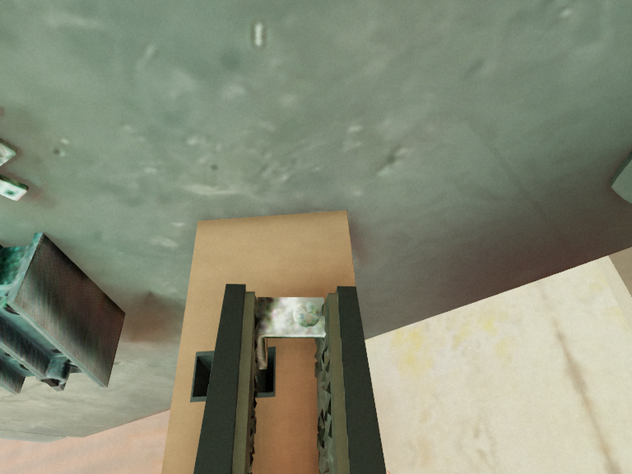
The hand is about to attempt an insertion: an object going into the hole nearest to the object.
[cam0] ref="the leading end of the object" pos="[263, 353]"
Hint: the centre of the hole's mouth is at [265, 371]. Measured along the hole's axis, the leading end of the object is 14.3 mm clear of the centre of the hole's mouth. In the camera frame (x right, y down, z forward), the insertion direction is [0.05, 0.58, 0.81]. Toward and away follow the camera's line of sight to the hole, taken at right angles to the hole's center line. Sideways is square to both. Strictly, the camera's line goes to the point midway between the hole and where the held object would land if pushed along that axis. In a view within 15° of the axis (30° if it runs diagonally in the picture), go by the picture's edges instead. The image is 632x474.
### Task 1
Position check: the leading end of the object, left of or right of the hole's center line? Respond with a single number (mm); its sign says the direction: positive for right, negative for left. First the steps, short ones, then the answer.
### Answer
Leading end at [263, 353], hole at [265, 371]
Gap along the axis ≈ 14.3 mm
Pushed straight in, it lands at [271, 371]
Its miss has a component of 5.4 px right
Scale that way ≈ 3.61 px/mm
Offset = 5.4 / 3.61 = 1.5 mm
Answer: 1.5
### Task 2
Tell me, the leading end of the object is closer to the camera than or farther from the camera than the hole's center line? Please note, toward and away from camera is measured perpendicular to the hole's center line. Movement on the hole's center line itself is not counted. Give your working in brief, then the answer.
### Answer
Leading end at [263, 353], hole at [265, 371]
Gap along the axis ≈ 14.3 mm
Pushed straight in, it lands at [271, 371]
Its miss has a component of 2.9 px closer to the camera
Scale that way ≈ 3.39 px/mm
Offset = 2.9 / 3.39 = 0.9 mm
Answer: Closer
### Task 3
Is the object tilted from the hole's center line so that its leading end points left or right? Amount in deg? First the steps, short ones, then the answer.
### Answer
Leading end at [263, 353]
20 mm back along its center line: [261, 319]
If it were straight, that would be at [249, 321]
The difference has a component of 11.3 px right
At about 4.67 px/mm, that's 11.3 / 4.67 = 2.4 mm
Its rear end leans asin(2.4 / 20) = 7° that way, so its leading end points left
Answer: Left, 7°
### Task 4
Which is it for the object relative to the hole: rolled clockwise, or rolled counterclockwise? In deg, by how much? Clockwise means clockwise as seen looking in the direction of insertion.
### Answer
Clockwise, 1°
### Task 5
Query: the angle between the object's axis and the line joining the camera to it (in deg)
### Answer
21°
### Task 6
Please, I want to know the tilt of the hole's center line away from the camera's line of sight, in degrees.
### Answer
20°
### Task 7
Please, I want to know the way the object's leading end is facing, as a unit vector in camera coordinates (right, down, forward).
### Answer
[-0.07, 0.60, 0.80]
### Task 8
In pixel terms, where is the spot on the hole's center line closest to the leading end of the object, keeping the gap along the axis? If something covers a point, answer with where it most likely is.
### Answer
[257, 353]
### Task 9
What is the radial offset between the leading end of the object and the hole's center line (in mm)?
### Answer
1.7 mm
